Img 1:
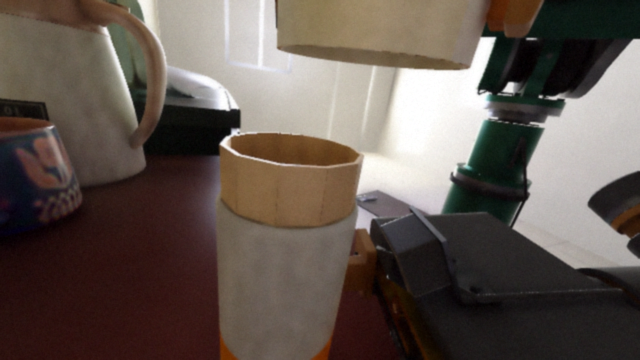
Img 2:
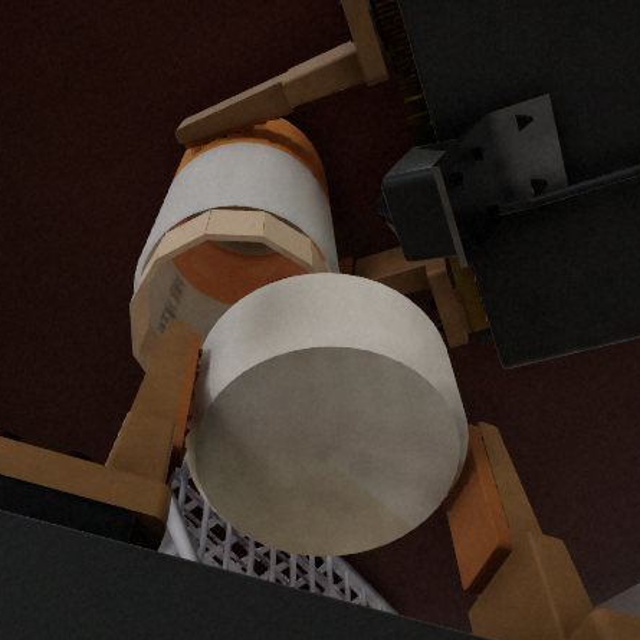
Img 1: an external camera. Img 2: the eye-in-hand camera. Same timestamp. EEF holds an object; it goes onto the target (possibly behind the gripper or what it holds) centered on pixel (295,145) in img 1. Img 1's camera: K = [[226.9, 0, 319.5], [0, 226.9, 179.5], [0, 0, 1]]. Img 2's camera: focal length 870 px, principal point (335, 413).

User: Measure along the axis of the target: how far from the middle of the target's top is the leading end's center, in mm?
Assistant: 28.3 mm
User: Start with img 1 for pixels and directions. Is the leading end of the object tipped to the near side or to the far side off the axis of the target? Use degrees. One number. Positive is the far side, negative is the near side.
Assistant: 5
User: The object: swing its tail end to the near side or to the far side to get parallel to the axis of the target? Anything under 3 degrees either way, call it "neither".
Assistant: far side
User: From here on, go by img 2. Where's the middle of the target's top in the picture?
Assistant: (234, 332)
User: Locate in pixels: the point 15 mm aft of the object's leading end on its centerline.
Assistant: (326, 433)
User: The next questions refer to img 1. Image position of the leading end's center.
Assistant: (368, 60)
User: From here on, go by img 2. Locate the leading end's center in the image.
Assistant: (323, 389)
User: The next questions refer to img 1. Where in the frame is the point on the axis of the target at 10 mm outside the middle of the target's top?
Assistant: (298, 115)
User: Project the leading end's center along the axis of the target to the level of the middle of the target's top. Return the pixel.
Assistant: (350, 155)
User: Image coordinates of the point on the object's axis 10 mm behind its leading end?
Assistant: (375, 18)
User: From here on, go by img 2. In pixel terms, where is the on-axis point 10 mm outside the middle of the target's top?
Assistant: (231, 352)
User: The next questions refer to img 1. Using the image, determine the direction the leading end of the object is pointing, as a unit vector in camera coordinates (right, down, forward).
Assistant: [-0.10, 0.90, 0.42]
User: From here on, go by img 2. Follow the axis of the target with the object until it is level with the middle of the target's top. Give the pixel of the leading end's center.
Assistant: (319, 330)
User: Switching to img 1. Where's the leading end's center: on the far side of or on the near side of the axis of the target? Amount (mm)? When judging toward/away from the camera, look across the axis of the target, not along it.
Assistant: 4.1 mm to the near side
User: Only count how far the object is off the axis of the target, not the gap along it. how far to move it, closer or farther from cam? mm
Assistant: farther, 4.1 mm
